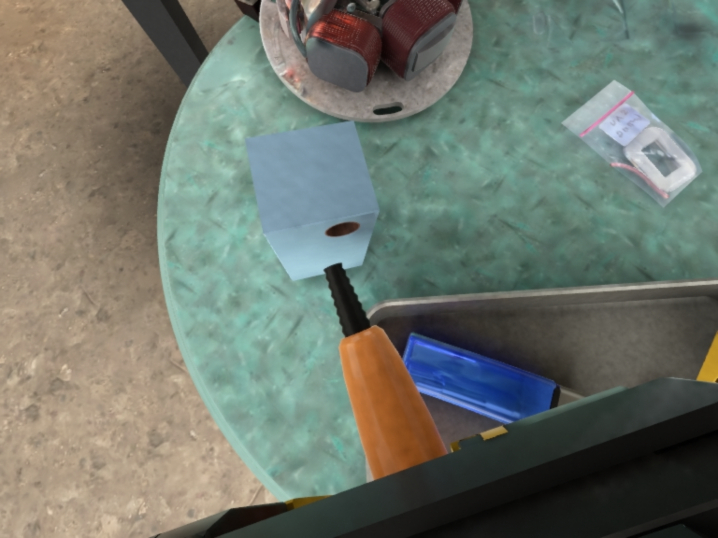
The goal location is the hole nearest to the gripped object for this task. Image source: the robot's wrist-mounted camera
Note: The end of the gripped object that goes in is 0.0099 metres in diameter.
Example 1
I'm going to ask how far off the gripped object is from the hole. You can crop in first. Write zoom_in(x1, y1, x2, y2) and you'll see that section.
zoom_in(210, 160, 400, 350)
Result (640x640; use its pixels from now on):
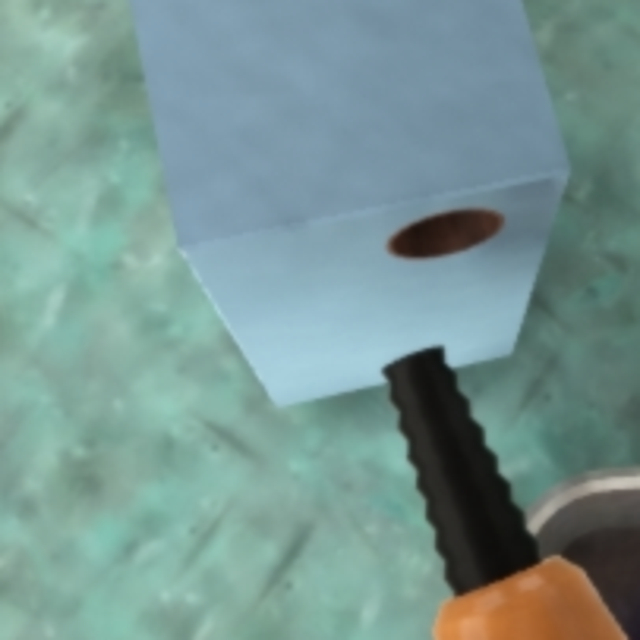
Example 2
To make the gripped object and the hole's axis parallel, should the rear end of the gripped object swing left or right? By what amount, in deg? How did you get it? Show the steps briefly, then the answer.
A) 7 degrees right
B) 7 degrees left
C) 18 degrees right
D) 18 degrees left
Leading end at (410, 355)
20 mm back along its center line: (485, 545)
If it were straight, that would be at (458, 553)
The difference has a component of 27.4 px right
At about 10.53 px/mm, that's 27.4 / 10.53 = 2.6 mm
Its rear end leans asin(2.6 / 20) = 7° that way, so its leading end points left
=> B
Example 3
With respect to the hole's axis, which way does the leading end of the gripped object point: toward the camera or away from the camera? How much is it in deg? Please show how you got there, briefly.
If it were straight, the gripped object would be seen about 75° from end-on
It's seen about 79° from end-on
Its rear end leans 79 - 75 = 4° away from the camera, so its leading end points toward the camera
=> toward, 4 degrees
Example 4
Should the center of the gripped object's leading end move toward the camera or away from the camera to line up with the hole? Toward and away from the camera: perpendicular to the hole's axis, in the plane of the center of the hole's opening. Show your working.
Leading end at (410, 355), hole at (445, 235)
Gap along the axis ≈ 12.2 mm
Pushed straight in, it lands at (383, 242)
Its miss has a component of 7.1 px toward the camera
Scale that way ≈ 3.5 px/mm
Offset = 7.1 / 3.5 = 2.0 mm
=> away
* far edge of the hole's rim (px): (448, 253)
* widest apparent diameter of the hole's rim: 111 px
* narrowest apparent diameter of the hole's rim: 39 px
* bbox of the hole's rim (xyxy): [391, 210, 499, 257]
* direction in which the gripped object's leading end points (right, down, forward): [-0.37, -0.92, 0.15]
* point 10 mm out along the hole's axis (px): (468, 324)
